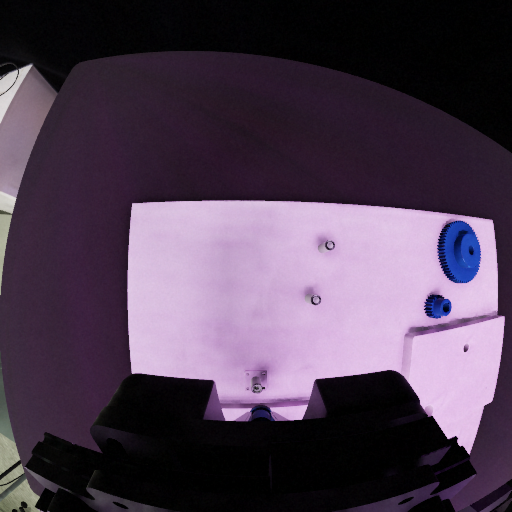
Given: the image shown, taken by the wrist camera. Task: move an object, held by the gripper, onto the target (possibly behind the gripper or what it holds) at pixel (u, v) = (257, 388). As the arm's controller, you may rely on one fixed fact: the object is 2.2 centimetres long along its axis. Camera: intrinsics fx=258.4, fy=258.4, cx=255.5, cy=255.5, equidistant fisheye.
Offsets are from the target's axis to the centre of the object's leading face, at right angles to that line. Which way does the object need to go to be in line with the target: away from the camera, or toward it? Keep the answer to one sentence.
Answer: It needs to go toward the camera.
